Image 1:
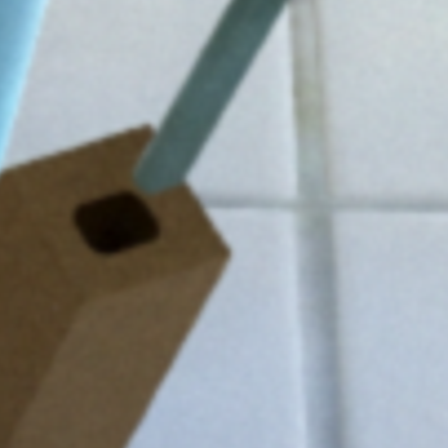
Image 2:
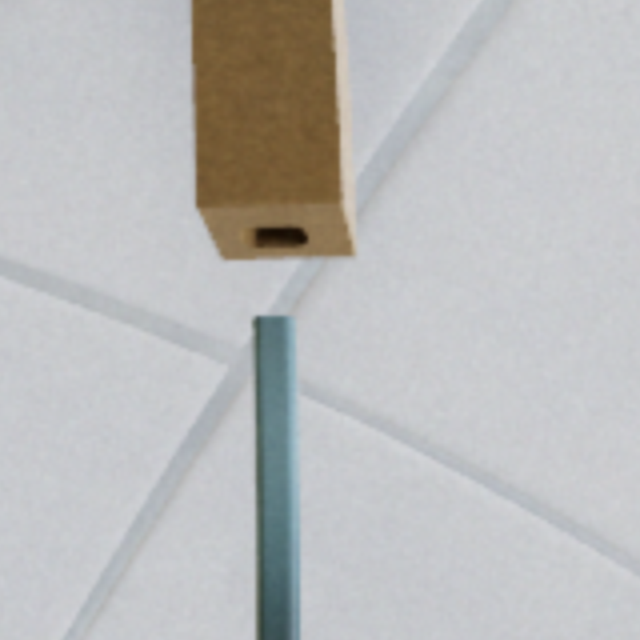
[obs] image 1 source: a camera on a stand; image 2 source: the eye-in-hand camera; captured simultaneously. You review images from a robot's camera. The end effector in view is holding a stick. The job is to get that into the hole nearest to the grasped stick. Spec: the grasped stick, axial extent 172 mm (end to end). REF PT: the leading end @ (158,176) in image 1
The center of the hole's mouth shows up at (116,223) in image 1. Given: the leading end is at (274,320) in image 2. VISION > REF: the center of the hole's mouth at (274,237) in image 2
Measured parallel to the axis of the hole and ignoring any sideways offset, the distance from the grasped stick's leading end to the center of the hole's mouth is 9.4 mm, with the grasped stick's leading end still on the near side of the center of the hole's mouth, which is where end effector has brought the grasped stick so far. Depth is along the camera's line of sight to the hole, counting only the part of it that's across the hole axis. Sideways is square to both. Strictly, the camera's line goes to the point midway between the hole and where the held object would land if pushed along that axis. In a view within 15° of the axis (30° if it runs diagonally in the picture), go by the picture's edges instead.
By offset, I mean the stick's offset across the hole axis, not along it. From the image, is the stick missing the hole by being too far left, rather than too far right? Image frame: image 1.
No
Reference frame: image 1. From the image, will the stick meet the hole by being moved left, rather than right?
Yes
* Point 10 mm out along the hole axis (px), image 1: (154,151)
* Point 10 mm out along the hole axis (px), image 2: (275,318)
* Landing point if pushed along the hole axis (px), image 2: (272,244)
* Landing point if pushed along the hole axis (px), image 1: (123,243)
